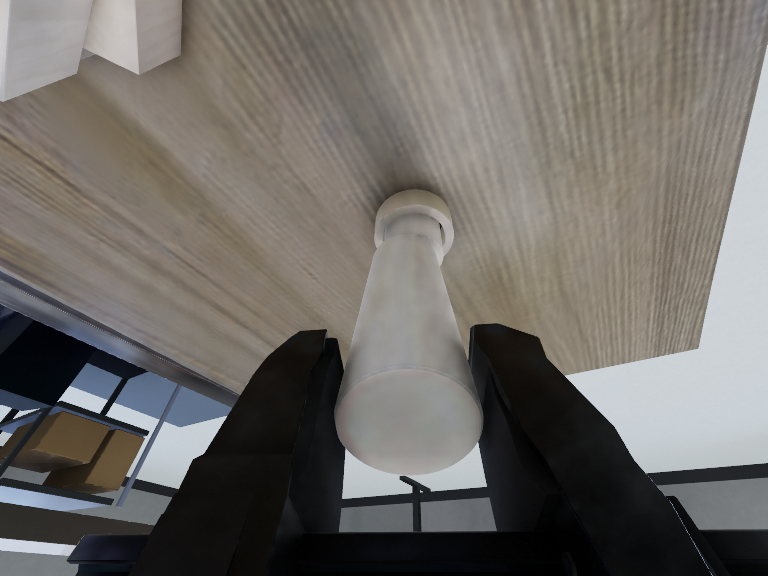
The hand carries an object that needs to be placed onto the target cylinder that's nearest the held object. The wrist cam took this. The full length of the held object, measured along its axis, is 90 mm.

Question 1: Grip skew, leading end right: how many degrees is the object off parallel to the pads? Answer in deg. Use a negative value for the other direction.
+1
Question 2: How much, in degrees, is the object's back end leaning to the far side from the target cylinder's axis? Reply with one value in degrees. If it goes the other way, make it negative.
-22
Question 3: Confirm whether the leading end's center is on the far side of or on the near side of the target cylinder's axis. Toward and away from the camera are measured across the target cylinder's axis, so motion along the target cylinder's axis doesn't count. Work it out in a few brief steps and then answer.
Leading end at [404, 265], target cylinder at [413, 258]
Gap along the axis ≈ 9.7 mm
Pushed straight on, it lands at [404, 251]
Its miss has a component of 7.3 px to the near side
Scale that way ≈ 1.59 px/mm
Offset = 7.3 / 1.59 = 4.6 mm
Final answer: near side
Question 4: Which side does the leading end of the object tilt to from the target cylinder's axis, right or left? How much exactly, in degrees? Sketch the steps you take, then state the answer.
Leading end at [404, 265]
50 mm back along its center line: [406, 322]
If it were straight, that would be at [406, 364]
The difference has a component of 1.8 px right
At about 3.06 px/mm, that's 1.8 / 3.06 = 0.6 mm
Its back end leans asin(0.6 / 50) = 1° that way, so its leading end points left
Final answer: 1° left
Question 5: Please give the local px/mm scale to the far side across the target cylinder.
1.6
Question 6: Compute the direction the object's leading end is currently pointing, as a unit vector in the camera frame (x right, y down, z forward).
[0.05, -0.42, 0.91]
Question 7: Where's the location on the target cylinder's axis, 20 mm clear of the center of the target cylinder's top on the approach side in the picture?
[414, 289]
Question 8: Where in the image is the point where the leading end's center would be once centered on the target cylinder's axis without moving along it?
[414, 272]
